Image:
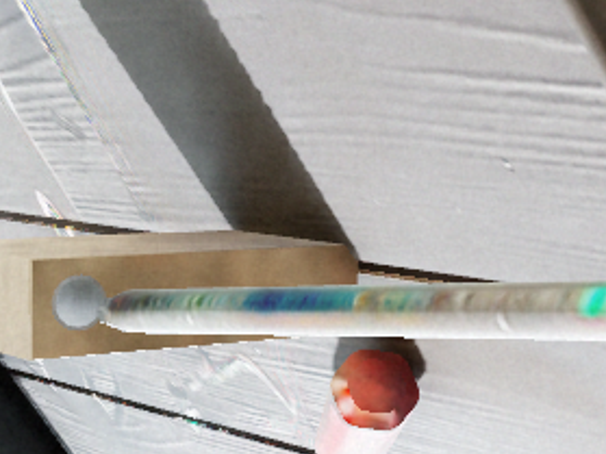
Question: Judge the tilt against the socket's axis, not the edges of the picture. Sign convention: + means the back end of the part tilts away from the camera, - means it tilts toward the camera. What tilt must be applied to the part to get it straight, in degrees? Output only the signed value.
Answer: +3
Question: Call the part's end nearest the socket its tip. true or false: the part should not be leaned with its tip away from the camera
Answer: true
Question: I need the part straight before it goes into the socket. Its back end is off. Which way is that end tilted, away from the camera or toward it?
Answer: Toward the camera.
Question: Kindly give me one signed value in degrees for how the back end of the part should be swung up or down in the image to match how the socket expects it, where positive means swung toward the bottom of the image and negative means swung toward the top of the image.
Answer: +5°
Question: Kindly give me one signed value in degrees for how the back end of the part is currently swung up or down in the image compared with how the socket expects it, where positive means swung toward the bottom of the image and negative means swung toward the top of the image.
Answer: -5°
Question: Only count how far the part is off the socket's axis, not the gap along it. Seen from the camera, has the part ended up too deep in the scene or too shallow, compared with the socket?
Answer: Too deep
